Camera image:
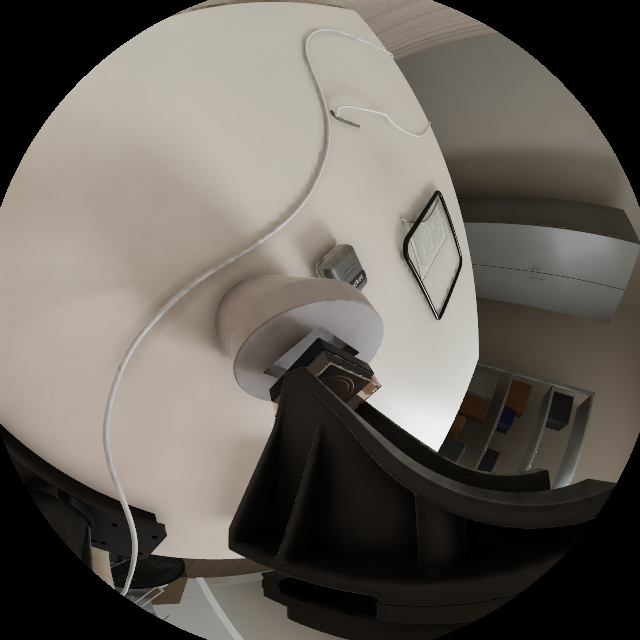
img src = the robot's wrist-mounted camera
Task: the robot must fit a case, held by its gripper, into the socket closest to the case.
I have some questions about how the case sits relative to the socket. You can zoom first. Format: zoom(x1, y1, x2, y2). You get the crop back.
zoom(210, 280, 370, 440)
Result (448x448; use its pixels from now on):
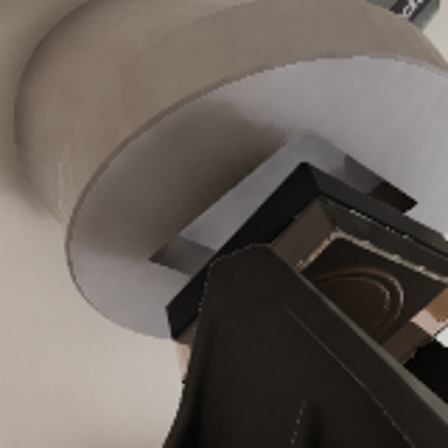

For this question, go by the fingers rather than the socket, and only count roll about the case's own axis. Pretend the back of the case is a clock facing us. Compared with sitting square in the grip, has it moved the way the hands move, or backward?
It has moved backward, 6°.

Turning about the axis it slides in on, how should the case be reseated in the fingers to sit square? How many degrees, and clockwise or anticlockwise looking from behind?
6 degrees clockwise

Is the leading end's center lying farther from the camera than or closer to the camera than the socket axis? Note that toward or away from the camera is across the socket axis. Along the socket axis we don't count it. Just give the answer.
Closer

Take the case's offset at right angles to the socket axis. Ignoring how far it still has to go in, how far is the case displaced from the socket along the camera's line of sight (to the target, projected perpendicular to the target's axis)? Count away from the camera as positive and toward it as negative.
-1.8 mm

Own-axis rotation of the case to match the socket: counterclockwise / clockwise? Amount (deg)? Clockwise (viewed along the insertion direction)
6° clockwise

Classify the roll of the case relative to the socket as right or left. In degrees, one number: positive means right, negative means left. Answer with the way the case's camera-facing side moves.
-6

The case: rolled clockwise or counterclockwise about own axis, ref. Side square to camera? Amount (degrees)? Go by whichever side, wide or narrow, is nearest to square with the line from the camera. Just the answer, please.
33° counterclockwise

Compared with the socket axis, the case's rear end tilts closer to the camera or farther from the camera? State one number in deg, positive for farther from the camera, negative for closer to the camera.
-9
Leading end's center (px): [308, 270]
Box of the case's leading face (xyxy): [162, 157, 443, 351]
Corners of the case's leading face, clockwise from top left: [301, 157], [443, 233], [314, 351], [162, 306]
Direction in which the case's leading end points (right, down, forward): [-0.30, -0.55, 0.78]
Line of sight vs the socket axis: 57°
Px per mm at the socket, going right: 4.8
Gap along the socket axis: 11.2 mm
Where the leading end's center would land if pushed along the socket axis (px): [290, 227]
